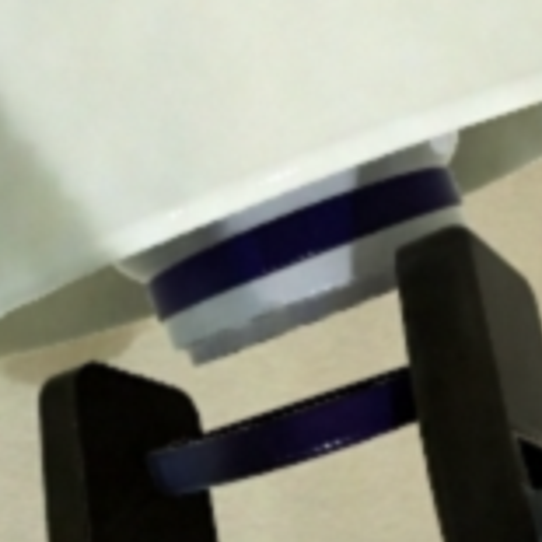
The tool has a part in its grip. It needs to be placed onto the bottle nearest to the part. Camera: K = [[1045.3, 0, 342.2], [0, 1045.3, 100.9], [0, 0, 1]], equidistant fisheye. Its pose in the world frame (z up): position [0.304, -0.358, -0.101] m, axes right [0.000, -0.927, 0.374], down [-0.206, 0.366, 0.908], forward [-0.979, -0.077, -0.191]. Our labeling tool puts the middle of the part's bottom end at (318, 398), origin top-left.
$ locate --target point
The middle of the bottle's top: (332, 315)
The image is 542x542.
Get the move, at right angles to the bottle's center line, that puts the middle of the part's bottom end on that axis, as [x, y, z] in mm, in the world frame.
[-9.8, -4.7, 0.0]

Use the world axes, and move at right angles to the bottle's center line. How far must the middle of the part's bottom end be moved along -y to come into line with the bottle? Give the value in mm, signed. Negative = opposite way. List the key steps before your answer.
Move right ≈ 5.0 mm, along [-0.03, -1.00, 0.00]
Move farther from the camera ≈ 9.7 mm, along [-1.00, 0.03, 0.00]
y: 5.0 × -1.0 + 9.7 × 0.03 = -4.7 mm
So: 4.7

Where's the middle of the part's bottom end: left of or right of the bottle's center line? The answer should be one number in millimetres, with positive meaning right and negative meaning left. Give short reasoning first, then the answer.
Leading end at (318, 398), bottle at (332, 315)
Gap along the axis ≈ 7.9 mm
Pushed straight on, it lands at (291, 331)
Its miss has a component of 43.9 px left
Scale that way ≈ 8.79 px/mm
Offset = 43.9 / 8.79 = 5.0 mm
So: -5.0

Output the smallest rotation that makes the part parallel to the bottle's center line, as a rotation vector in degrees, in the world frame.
[3, -2, 0]

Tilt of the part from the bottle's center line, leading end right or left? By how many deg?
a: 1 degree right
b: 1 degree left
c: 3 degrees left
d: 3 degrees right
d

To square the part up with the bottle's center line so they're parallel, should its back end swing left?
No

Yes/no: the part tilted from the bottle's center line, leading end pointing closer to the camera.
No

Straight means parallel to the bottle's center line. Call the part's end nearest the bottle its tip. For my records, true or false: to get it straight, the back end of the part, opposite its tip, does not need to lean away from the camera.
False
